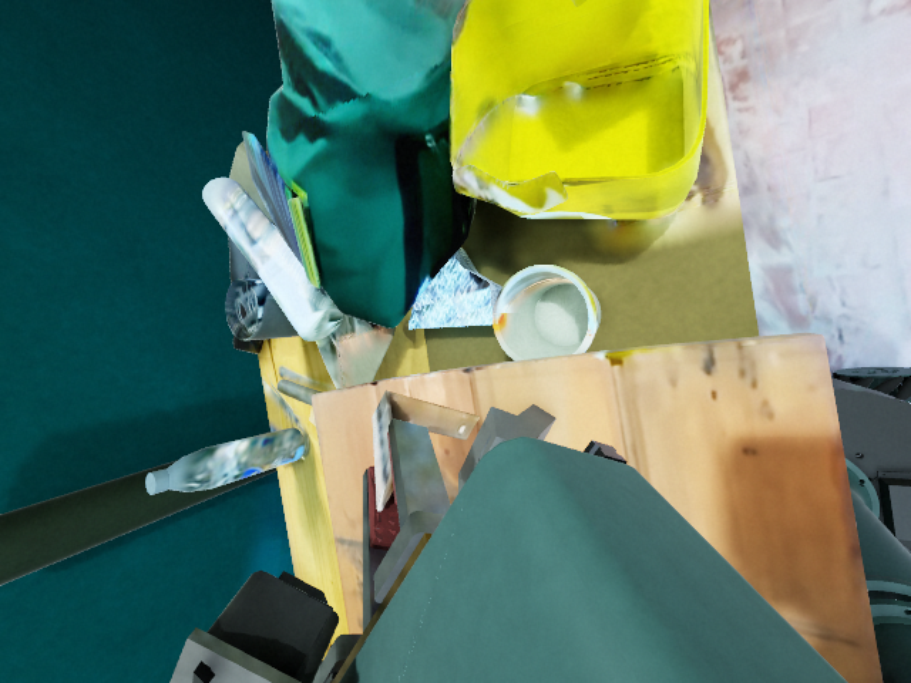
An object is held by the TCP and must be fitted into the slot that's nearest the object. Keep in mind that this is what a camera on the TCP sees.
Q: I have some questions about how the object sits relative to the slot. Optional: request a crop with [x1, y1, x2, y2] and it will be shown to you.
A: [330, 330, 520, 520]
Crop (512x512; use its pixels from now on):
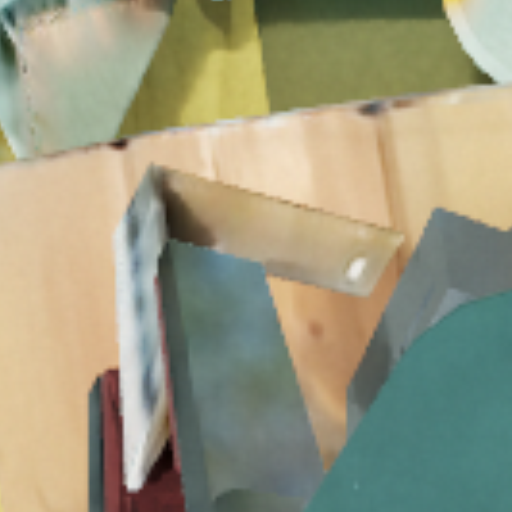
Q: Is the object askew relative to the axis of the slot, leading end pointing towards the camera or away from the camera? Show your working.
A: If it were straight, the object would be seen about 76° from end-on
It's seen about 59° from end-on
Its rear end leans 76 - 59 = 17° towards the camera, so its leading end points away from the camera
So: Away
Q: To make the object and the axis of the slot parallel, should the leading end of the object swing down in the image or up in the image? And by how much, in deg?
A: Down, 3 degrees
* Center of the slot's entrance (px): (416, 319)
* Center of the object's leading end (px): (385, 265)
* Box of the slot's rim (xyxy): [399, 280, 434, 357]
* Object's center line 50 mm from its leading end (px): (189, 210)
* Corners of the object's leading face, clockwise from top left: (403, 231), (406, 237), (367, 300), (365, 293)
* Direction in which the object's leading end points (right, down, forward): [0.85, 0.33, 0.40]
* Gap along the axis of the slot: 12.3 mm
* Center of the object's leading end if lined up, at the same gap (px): (368, 303)
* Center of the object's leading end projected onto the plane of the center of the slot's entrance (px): (433, 282)
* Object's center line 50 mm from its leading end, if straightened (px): (183, 195)
